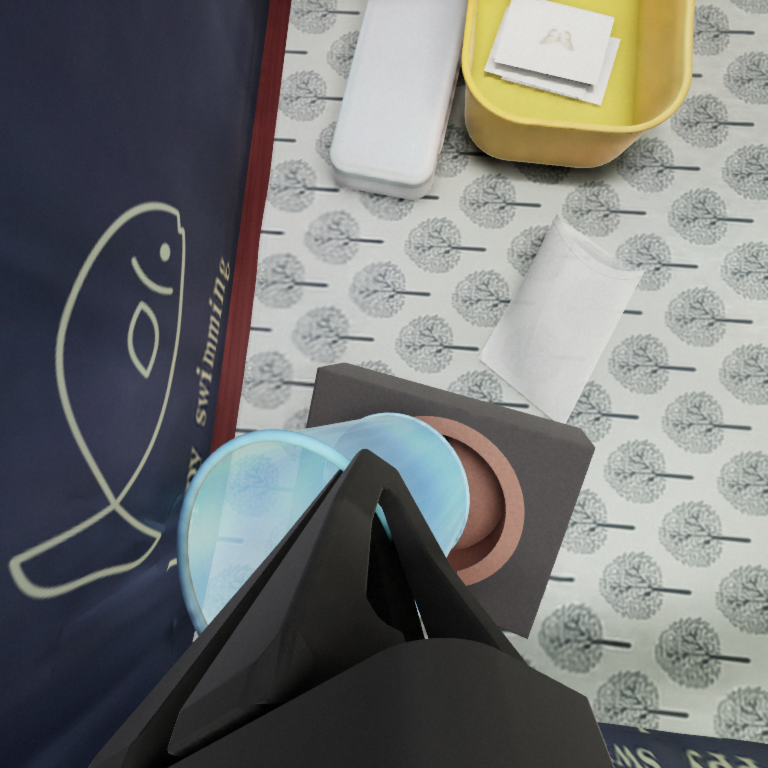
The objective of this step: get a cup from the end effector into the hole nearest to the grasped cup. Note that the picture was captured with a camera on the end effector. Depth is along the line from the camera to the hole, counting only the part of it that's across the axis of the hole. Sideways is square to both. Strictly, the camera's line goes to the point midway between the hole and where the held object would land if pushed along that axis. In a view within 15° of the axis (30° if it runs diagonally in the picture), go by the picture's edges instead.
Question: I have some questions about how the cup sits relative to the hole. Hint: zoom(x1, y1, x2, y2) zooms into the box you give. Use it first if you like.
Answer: zoom(270, 290, 610, 630)
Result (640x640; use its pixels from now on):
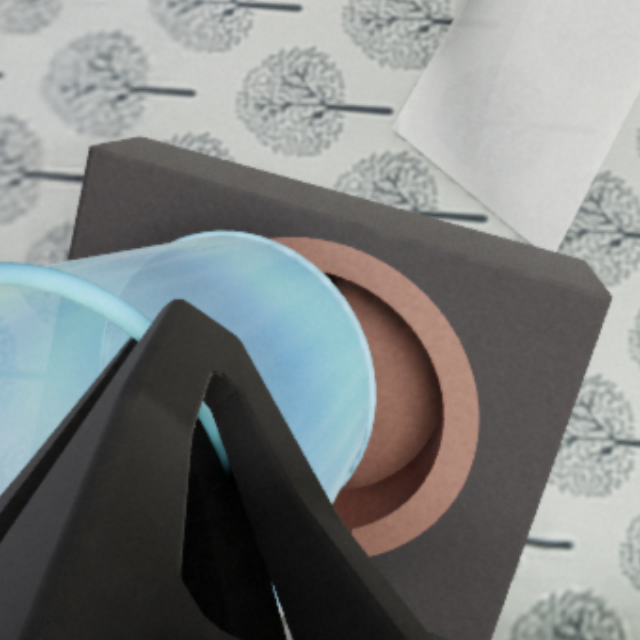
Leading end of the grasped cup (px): (229, 376)
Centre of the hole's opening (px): (300, 402)
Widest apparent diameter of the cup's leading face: 301 px
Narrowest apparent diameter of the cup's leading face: 263 px
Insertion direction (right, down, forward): [0.30, -0.13, 0.94]
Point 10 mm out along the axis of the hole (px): (293, 416)
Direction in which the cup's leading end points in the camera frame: [0.39, -0.02, 0.92]
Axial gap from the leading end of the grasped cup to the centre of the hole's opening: 24.1 mm
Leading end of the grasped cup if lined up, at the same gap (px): (284, 437)
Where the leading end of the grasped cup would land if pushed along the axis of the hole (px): (250, 347)
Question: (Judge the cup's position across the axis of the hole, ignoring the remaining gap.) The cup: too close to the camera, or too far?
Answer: Too close
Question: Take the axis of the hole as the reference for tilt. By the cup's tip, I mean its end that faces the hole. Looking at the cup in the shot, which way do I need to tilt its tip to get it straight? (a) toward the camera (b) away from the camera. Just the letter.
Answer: a
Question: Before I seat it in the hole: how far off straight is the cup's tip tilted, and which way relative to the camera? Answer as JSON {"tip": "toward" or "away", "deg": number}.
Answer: {"tip": "away", "deg": 3}
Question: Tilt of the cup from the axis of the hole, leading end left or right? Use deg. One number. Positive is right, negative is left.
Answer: 8
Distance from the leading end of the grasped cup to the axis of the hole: 23.1 mm
